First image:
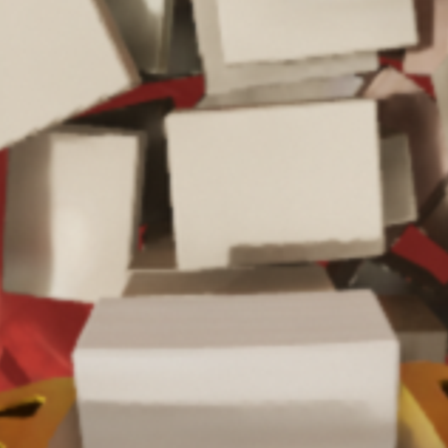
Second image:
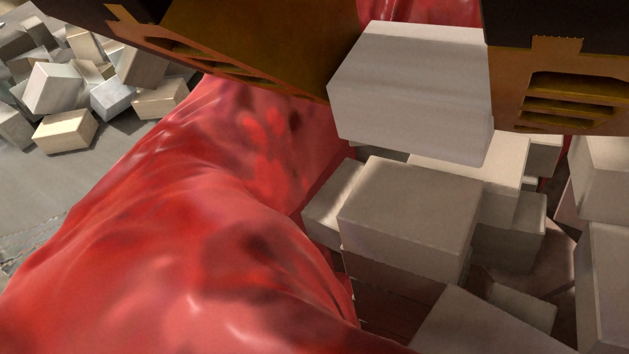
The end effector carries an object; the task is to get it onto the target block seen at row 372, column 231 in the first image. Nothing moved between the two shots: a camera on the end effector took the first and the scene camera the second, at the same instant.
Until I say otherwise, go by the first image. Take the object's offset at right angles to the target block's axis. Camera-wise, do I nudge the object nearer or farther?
farther

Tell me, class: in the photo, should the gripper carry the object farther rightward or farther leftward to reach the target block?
It should carry it farther leftward.

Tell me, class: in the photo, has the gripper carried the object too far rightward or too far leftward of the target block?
It has carried it too far rightward.

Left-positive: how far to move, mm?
1 mm

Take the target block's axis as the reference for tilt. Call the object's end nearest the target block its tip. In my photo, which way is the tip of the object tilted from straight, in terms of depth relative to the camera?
Toward the camera
